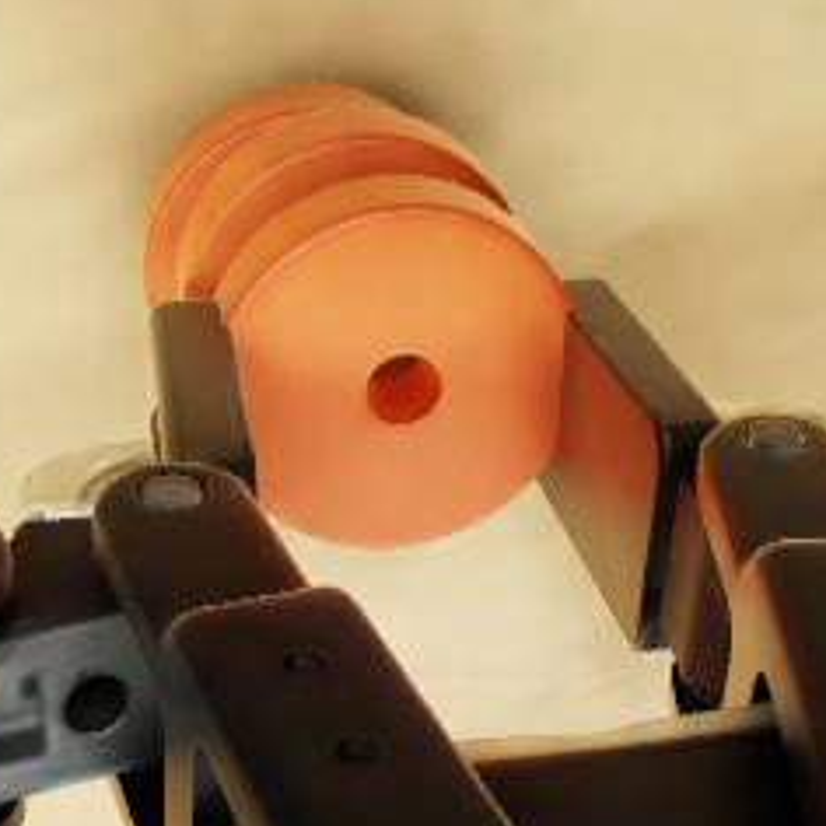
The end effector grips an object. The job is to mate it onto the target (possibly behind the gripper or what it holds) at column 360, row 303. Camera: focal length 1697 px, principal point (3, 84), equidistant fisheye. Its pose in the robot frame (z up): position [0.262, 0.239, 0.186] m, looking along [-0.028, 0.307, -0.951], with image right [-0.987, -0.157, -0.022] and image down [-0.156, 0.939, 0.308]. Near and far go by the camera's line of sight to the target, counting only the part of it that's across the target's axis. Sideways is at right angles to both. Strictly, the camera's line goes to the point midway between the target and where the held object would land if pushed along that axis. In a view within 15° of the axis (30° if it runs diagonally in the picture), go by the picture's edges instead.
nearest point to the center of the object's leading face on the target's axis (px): (370, 328)
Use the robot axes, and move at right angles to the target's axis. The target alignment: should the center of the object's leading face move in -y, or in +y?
-y
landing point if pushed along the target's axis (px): (371, 318)
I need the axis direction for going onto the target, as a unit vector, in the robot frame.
[0.00, 0.00, -1.00]
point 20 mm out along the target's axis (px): (396, 394)
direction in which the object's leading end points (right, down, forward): [0.03, -0.26, 0.96]
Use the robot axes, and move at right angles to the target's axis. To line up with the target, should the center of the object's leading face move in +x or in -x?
+x
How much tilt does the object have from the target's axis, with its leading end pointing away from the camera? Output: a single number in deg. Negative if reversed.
3
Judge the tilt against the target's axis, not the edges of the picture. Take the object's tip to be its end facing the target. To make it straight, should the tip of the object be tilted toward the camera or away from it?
The tip should be tilted 3° toward the camera.
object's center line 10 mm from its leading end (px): (400, 386)
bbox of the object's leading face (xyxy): [201, 171, 556, 503]
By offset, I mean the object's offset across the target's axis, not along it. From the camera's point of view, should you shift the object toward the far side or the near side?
The near side
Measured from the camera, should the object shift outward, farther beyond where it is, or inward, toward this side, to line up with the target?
Inward
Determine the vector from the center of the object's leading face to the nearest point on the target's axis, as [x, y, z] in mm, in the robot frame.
[1.6, -1.5, 0.0]
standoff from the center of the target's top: 6 mm
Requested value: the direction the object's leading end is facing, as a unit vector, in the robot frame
[-0.02, 0.04, -1.00]
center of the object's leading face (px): (382, 344)
